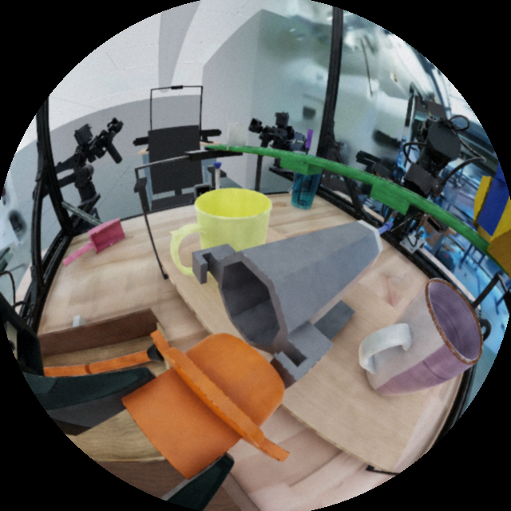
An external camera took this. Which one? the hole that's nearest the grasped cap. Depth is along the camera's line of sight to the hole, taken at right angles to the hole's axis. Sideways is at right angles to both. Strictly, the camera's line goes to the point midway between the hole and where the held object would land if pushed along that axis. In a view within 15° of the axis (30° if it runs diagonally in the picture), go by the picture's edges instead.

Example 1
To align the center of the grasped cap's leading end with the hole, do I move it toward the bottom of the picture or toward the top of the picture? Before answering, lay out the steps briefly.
Leading end at (246, 367), hole at (245, 306)
Gap along the axis ≈ 14.8 mm
Pushed straight in, it lands at (274, 349)
Its miss has a component of 52.6 px toward the bottom of the picture
Scale that way ≈ 2.25 px/mm
Offset = 52.6 / 2.25 = 23.4 mm
=> Up
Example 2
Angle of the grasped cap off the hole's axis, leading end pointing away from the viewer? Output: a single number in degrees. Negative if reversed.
+5
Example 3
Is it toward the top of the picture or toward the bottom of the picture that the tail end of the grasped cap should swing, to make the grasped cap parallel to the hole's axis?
Up
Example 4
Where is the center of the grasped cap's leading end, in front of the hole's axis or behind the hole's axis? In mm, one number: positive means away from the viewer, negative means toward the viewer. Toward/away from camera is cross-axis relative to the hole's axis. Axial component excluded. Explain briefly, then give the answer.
Leading end at (246, 367), hole at (245, 306)
Gap along the axis ≈ 14.8 mm
Pushed straight in, it lands at (274, 349)
Its miss has a component of 2.0 px toward the viewer
Scale that way ≈ 1.08 px/mm
Offset = 2.0 / 1.08 = 1.9 mm
=> -1.9
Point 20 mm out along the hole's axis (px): (205, 323)
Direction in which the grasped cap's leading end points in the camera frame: [0.63, -0.32, 0.71]
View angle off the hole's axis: 62 deg
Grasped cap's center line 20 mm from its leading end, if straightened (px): (201, 392)
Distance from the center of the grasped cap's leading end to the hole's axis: 23.4 mm
